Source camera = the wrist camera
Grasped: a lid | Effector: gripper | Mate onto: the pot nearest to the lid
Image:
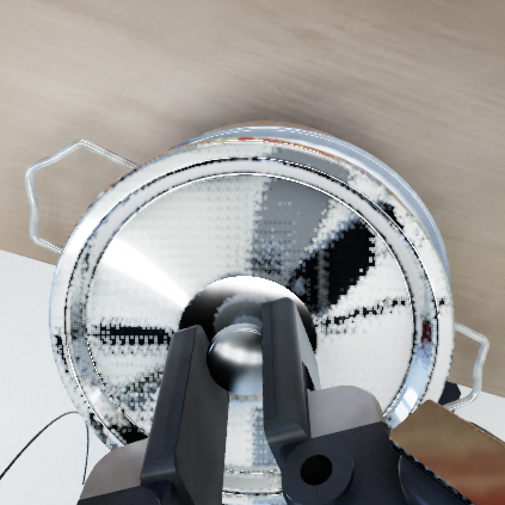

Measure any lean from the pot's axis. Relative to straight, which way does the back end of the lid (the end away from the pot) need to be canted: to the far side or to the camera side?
Far side

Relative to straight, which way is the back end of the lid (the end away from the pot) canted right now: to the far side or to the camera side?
Camera side

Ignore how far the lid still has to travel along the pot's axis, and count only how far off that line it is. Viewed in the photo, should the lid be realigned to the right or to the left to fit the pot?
Right

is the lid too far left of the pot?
yes
